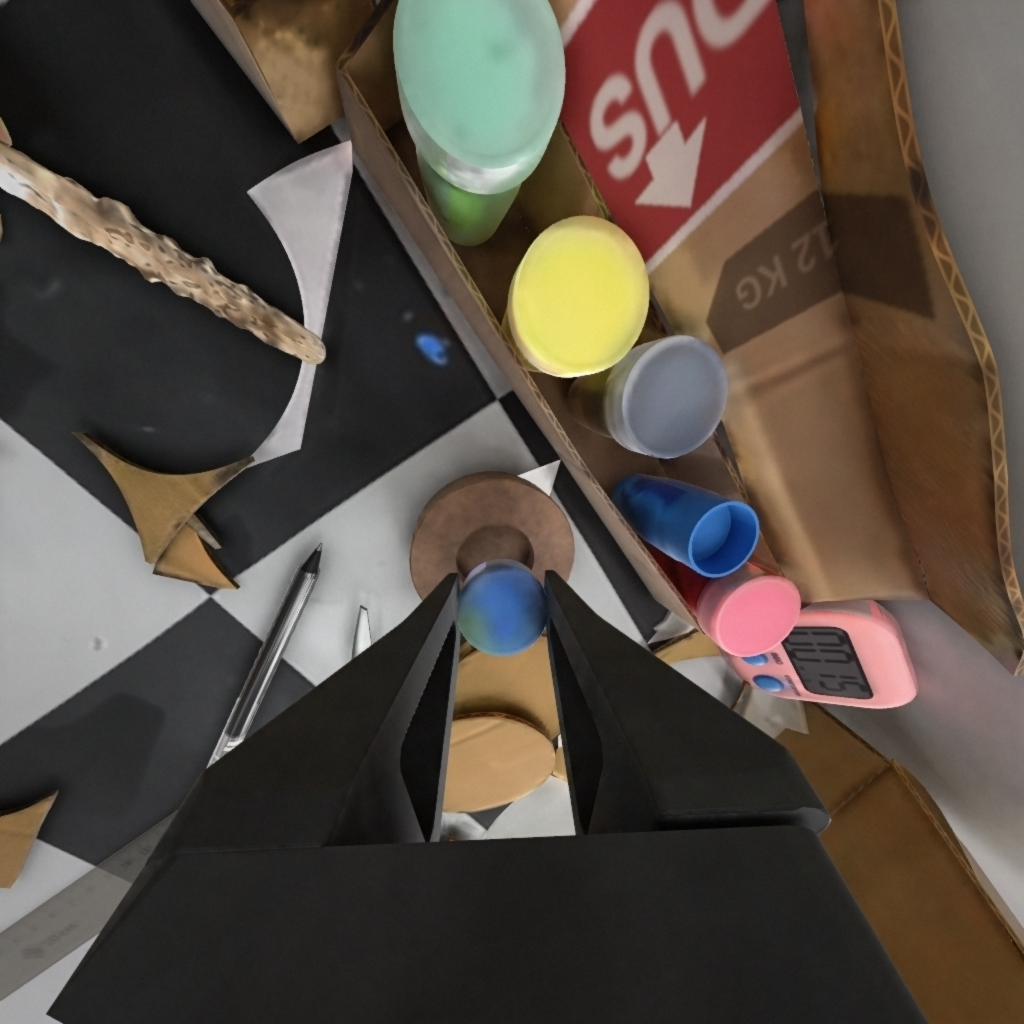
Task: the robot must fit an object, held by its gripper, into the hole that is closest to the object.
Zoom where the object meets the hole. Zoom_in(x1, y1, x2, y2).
zoom_in(400, 470, 590, 660)
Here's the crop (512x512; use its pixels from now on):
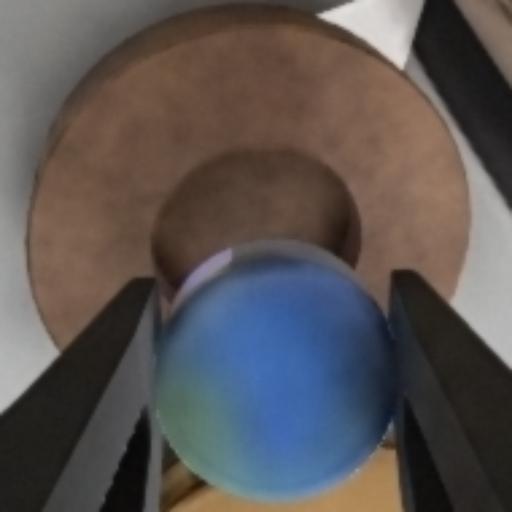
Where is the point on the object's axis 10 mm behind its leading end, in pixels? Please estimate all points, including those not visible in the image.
(277, 376)
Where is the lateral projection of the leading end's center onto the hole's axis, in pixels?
(274, 292)
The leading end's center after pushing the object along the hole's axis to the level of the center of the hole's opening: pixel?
(257, 298)
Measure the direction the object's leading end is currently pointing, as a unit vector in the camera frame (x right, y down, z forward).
[-0.06, -0.05, 1.00]
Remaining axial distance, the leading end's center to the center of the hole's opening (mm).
14.0 mm
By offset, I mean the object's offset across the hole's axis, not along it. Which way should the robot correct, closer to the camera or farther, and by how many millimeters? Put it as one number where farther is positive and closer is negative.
-7.8 mm
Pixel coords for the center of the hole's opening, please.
(258, 245)
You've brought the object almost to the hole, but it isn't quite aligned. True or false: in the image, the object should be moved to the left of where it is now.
False
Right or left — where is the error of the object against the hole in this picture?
Left
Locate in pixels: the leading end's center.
(274, 350)
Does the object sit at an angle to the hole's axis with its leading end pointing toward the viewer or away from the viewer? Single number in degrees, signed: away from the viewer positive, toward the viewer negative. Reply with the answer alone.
16
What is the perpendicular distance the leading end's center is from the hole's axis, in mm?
8.1
